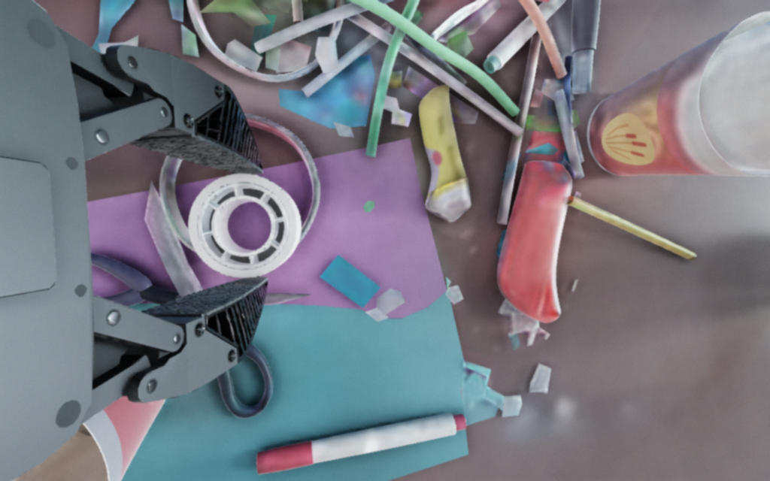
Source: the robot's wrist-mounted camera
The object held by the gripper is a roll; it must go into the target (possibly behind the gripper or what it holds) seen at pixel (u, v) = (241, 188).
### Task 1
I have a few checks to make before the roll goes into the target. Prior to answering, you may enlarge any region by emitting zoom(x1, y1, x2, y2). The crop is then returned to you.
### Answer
zoom(60, 0, 470, 410)
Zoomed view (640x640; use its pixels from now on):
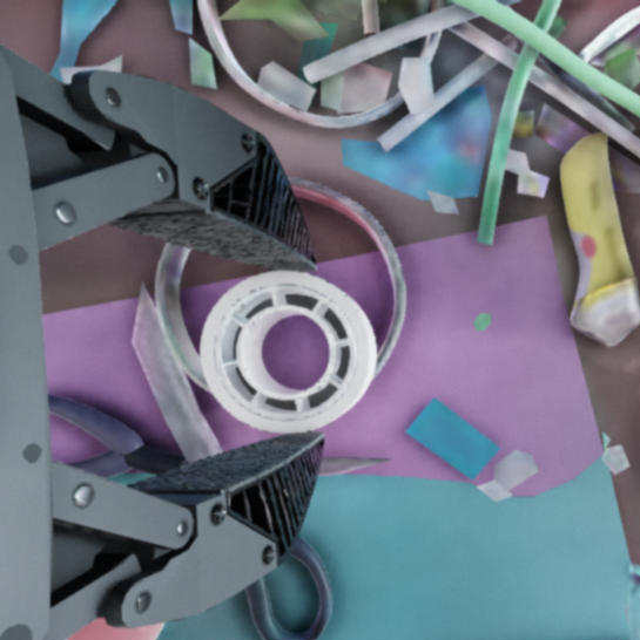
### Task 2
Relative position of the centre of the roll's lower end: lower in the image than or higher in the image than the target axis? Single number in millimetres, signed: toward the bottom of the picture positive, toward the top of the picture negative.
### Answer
21.3
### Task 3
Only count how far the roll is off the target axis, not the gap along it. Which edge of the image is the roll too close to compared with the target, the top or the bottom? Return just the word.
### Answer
bottom
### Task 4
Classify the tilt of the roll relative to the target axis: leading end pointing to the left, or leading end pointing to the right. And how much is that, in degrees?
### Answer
3 degrees right
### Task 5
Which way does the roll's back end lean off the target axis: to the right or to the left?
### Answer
left
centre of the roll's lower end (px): x=301, y=352
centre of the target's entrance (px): x=283, y=293
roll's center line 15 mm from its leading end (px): x=290, y=352
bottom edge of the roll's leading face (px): x=302, y=426
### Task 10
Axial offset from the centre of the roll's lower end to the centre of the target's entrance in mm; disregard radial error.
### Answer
Hard to tell when looking along the axis: probably 0 to 21 mm. A side view would settle it.
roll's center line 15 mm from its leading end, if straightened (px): x=293, y=352
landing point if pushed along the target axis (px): x=305, y=352
